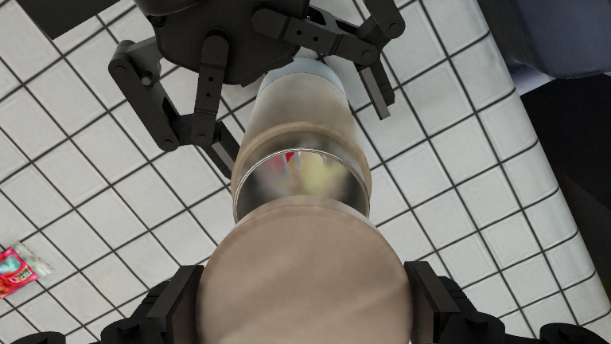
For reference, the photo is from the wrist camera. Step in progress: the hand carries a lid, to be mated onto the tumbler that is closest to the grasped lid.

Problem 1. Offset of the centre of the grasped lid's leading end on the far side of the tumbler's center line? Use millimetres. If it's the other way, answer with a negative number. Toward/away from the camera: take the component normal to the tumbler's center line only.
+7
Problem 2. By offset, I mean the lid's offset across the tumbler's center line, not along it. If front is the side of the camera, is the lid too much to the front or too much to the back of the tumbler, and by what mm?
Too much to the back, 7 mm.
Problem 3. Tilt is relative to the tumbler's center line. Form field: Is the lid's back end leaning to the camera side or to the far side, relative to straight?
The back end leans 20.1° to the camera side.
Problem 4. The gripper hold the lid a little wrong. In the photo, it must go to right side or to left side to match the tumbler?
Left side
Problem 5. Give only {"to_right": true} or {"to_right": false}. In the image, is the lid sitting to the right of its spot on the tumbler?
{"to_right": true}
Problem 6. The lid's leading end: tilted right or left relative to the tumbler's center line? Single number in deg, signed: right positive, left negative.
+0.7
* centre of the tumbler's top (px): [301, 211]
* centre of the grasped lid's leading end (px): [304, 287]
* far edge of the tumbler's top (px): [301, 269]
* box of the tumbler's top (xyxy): [232, 147, 370, 268]
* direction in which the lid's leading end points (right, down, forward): [0.01, -0.07, 1.00]
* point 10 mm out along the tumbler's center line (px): [301, 224]
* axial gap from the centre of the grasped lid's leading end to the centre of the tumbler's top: 40 mm
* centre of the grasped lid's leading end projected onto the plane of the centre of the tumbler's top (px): [304, 227]
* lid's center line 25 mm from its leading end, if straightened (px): [305, 341]
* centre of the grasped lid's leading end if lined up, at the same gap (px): [301, 269]
